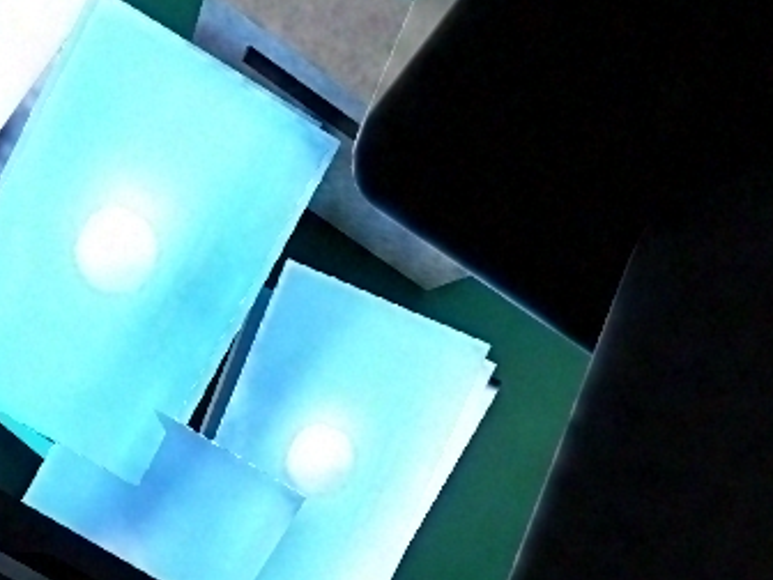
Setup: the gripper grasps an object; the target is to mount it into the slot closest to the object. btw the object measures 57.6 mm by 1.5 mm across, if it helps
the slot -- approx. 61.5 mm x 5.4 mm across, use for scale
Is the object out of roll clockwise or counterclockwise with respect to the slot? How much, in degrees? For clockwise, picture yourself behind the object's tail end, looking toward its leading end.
0.9° counterclockwise
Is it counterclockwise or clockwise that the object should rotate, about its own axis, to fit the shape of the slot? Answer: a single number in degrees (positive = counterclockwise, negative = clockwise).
-0.9
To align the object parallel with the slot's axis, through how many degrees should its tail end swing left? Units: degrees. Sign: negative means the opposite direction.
+1.1
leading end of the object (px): (202, 435)
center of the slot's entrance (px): (360, 135)
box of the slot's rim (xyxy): [240, 43, 480, 219]
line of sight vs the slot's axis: 57.8°
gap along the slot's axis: 72.8 mm
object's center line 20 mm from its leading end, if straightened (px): (156, 508)
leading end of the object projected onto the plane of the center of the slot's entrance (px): (381, 152)
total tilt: 2.1°
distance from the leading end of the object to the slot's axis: 6.0 mm
